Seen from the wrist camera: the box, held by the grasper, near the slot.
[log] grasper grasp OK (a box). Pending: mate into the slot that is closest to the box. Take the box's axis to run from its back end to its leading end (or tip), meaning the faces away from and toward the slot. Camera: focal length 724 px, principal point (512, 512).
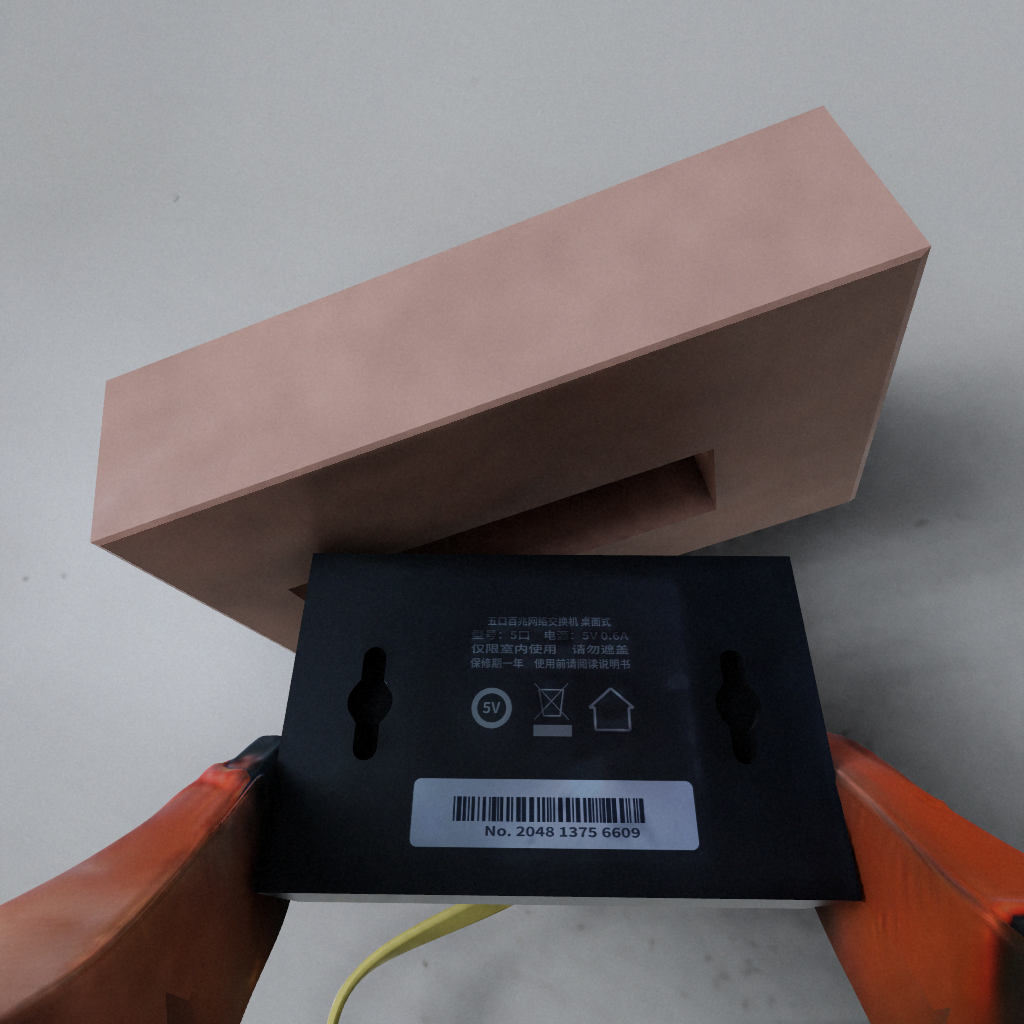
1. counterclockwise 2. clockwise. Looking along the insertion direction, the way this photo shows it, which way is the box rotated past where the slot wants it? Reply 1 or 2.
2
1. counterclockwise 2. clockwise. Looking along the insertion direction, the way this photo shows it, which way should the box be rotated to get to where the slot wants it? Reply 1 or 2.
1
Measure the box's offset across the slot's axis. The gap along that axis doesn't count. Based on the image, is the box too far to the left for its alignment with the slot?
No
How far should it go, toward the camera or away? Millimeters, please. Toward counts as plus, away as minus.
-3 mm
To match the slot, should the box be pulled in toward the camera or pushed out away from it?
Pushed out
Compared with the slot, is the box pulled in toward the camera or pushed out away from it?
Pulled in
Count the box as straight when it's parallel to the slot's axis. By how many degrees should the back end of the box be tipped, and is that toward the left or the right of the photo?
13°, toward the right.
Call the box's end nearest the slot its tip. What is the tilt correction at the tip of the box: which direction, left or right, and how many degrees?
Left, 13°
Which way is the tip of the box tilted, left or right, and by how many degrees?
Right, 13 degrees
